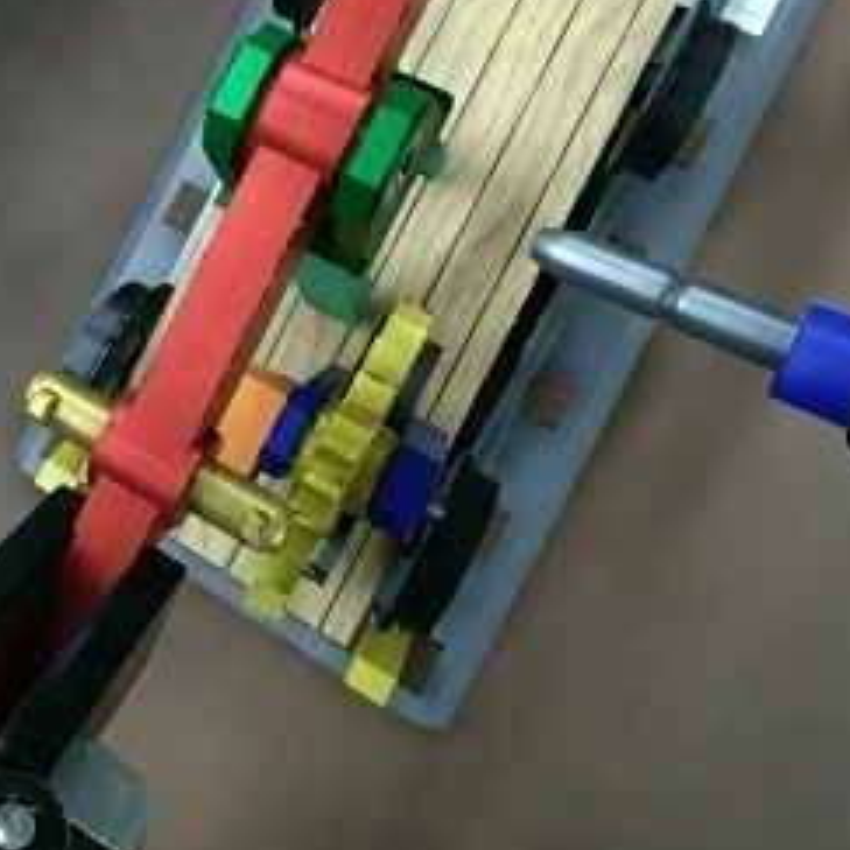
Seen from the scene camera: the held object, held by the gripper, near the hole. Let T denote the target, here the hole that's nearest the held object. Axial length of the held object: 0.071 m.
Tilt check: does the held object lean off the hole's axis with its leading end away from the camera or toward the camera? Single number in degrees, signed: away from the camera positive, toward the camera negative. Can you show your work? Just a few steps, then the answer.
If it were straight, the held object would be seen about 92° from end-on
It's seen about 79° from end-on
Its back end leans 92 - 79 = 13° toward the camera, so its leading end points away from the camera
=> 13
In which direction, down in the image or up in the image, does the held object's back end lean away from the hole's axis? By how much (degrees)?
Up, 3°
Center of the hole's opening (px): (402,168)
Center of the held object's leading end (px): (536,242)
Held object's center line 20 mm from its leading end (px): (690,305)
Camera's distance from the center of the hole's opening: 13.8 cm
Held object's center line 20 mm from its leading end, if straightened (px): (684,312)
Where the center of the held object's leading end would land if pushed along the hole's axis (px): (399,177)
